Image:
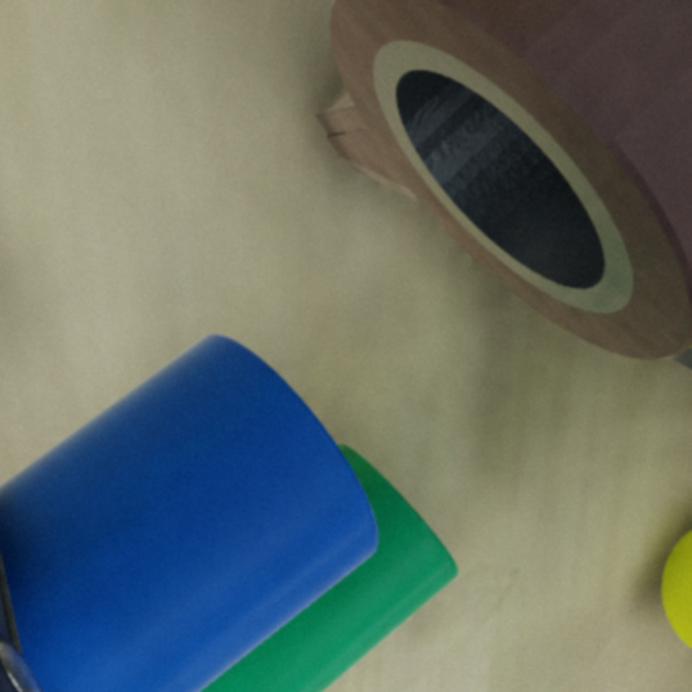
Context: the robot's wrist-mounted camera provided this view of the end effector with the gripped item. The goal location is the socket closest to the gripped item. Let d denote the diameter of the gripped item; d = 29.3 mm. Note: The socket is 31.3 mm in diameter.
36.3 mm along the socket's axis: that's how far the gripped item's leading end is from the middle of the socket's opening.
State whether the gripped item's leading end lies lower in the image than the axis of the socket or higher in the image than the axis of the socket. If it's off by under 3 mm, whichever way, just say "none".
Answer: lower

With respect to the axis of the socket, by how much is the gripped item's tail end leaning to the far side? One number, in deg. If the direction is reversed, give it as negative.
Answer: -12

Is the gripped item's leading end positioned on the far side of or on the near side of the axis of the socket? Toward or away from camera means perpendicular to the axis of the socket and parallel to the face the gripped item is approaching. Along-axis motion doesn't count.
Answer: near side

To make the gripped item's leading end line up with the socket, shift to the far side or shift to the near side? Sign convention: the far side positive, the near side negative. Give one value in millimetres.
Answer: 5.5

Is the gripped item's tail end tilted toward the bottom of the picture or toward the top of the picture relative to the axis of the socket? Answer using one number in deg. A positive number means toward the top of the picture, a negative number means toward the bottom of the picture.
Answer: 6

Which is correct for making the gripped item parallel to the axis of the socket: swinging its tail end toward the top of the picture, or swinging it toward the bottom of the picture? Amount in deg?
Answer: down, 6°
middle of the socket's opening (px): [495, 183]
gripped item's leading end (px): [290, 443]
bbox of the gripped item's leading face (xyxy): [206, 330, 382, 552]
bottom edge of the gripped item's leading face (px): [373, 552]
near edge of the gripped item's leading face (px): [323, 421]
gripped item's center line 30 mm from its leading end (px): [65, 614]
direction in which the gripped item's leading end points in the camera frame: [0.79, -0.59, 0.15]
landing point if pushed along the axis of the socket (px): [543, 208]
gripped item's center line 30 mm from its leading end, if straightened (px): [87, 630]
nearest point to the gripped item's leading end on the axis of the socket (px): [254, 408]
